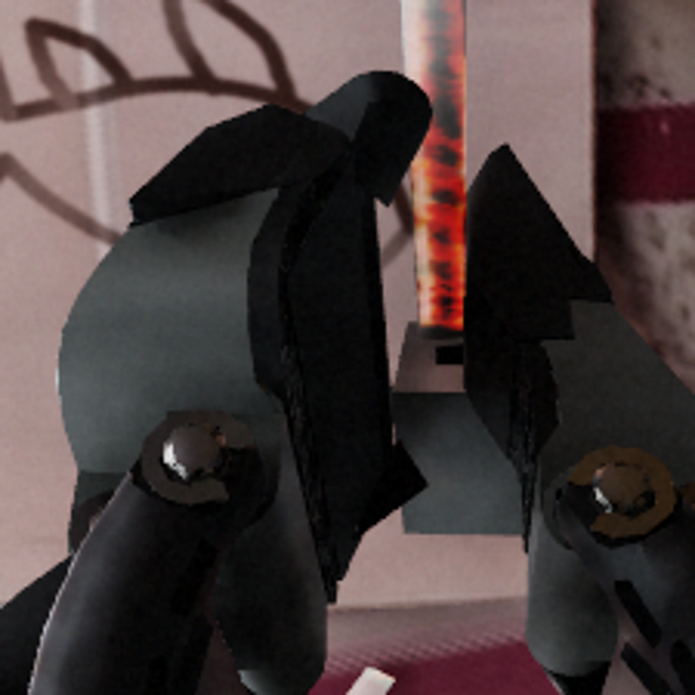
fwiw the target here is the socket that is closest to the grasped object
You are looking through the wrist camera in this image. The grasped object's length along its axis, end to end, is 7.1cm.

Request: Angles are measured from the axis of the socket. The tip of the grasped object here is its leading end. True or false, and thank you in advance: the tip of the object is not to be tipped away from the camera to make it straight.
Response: True

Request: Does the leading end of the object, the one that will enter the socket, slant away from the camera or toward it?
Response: away

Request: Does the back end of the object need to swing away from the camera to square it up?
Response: Yes

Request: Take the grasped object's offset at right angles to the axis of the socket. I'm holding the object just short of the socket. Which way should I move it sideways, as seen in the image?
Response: Right.

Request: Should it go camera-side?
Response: Yes.

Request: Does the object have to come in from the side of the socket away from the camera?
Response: Yes
